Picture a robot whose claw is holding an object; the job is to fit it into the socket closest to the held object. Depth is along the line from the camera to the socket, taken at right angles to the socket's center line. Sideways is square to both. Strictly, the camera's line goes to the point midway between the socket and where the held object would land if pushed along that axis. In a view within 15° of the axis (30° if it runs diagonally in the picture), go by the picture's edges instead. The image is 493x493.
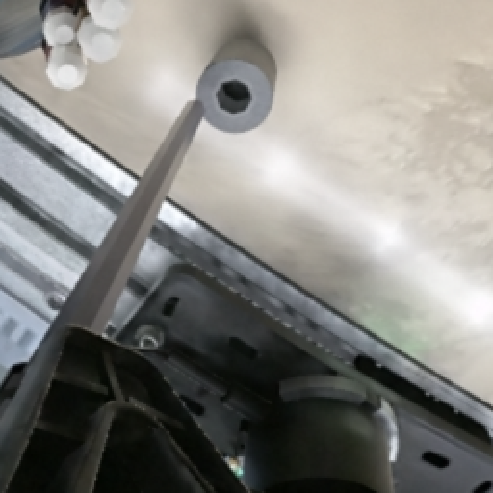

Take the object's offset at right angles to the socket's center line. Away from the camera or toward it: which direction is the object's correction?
Toward the camera.

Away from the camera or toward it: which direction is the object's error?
Away from the camera.

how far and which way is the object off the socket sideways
10.0 mm left

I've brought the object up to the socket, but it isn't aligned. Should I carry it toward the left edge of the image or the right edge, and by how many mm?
The right edge, 10.0 mm

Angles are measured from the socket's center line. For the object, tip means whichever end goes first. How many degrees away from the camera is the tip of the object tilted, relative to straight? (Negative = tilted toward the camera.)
4°
